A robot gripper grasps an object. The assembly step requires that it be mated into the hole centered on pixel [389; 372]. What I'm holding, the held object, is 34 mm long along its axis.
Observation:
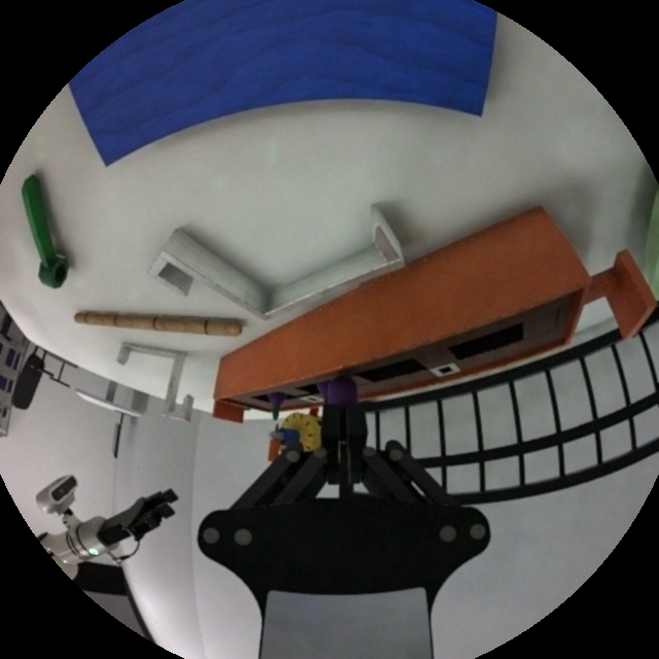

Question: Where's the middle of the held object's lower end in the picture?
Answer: (342, 380)

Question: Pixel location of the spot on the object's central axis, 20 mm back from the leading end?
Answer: (343, 415)

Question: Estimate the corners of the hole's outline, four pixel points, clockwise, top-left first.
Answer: (350, 374), (412, 357), (428, 369), (372, 383)

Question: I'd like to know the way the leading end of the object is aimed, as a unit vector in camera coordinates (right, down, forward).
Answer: [0.02, -0.76, 0.65]

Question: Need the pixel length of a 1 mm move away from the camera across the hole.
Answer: 0.6

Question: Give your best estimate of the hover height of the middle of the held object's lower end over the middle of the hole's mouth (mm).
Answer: 3.5

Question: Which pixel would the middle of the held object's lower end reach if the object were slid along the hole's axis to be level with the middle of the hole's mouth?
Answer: (342, 374)

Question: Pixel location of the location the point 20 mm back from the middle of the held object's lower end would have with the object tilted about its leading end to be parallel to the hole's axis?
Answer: (342, 417)

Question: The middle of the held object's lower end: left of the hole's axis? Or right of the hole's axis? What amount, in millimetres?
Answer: 25.3 mm left

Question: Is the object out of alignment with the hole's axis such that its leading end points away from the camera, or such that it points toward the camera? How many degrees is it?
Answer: 12 degrees away

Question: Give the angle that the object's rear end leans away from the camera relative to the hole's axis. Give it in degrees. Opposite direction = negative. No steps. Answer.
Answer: -12
